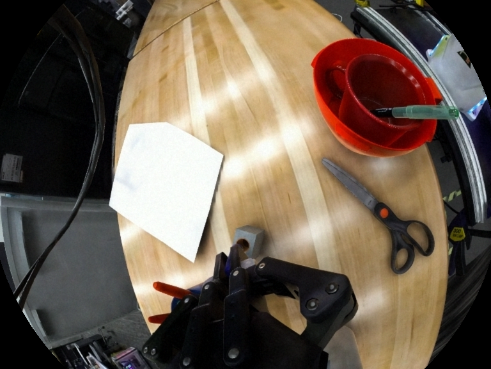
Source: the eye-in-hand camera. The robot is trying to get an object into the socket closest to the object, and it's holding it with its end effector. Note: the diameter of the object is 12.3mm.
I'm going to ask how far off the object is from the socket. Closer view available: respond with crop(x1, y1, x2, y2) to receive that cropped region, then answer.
crop(180, 220, 280, 320)
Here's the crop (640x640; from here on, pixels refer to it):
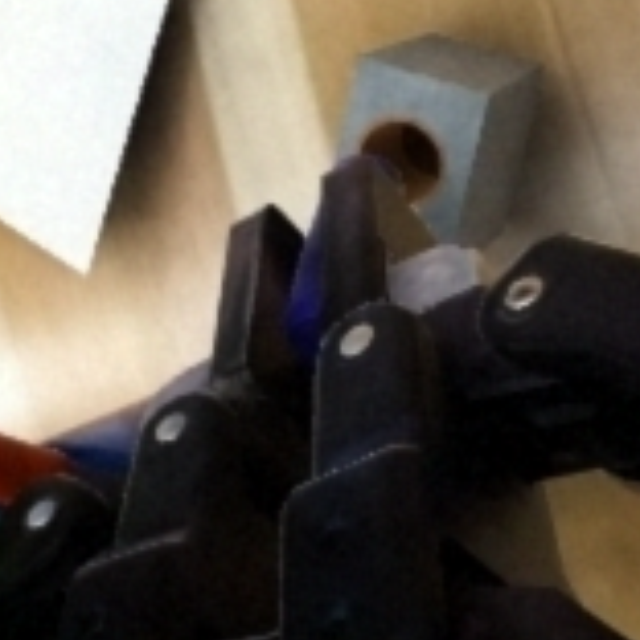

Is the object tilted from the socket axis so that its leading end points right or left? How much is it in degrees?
Can't tell exactly from this view: somewhere between 21 degrees left and 12 degrees right. A closer look or another angle would help.

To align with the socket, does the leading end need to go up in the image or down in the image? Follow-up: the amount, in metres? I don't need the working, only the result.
up, 0.0006 m

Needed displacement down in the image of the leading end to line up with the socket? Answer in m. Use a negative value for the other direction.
-0.0006

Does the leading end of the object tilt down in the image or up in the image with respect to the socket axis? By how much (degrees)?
Hard to tell from this view: probably between 27 degrees up and 5 degrees down. A closer look or another angle would help.

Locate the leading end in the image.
(364, 187)

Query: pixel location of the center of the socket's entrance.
(399, 163)

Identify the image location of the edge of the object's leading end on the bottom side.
(365, 221)

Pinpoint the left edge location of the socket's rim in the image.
(359, 159)

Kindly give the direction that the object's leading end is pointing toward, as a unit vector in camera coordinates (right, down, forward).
[0.06, -0.08, 0.99]

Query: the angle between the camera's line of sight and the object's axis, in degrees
26 degrees

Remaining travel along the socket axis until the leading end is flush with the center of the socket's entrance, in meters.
0.0158 m

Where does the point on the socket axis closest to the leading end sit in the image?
(364, 183)

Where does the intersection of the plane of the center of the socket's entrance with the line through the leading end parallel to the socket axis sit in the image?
(400, 166)
